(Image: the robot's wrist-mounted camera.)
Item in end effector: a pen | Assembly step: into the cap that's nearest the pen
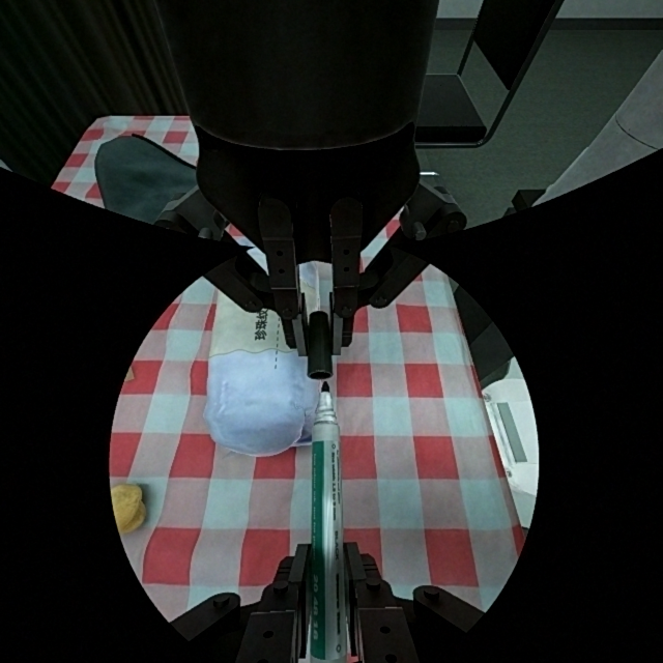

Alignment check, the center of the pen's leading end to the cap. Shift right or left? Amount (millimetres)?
left, 3.1 mm
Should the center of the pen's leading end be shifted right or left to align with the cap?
left
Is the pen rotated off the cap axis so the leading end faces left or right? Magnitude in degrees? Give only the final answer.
right, 1.2°
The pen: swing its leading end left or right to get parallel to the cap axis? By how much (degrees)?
left, 1.2°
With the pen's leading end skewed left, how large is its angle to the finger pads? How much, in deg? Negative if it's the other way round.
-0.1
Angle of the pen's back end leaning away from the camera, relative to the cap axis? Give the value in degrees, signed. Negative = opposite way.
-0.1
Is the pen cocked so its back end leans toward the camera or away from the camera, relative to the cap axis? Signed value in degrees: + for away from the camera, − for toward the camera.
-0.1
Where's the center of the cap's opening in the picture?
(320, 375)
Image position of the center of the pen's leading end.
(325, 381)
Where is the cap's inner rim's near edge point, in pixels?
(320, 371)
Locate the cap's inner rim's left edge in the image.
(309, 375)
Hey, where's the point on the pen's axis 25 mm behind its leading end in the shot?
(325, 423)
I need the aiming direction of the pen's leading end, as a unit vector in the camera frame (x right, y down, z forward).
[-0.02, -0.88, 0.48]
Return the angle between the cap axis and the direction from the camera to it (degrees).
70.2°
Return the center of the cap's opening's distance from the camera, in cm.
18.4 cm
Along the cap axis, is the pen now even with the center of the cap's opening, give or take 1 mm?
no
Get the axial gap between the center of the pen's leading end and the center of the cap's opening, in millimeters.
3.9 mm
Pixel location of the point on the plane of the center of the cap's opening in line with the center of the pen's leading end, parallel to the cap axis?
(325, 375)
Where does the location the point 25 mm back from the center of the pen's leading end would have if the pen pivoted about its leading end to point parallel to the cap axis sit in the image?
(326, 423)
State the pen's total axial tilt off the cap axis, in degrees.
1.2°
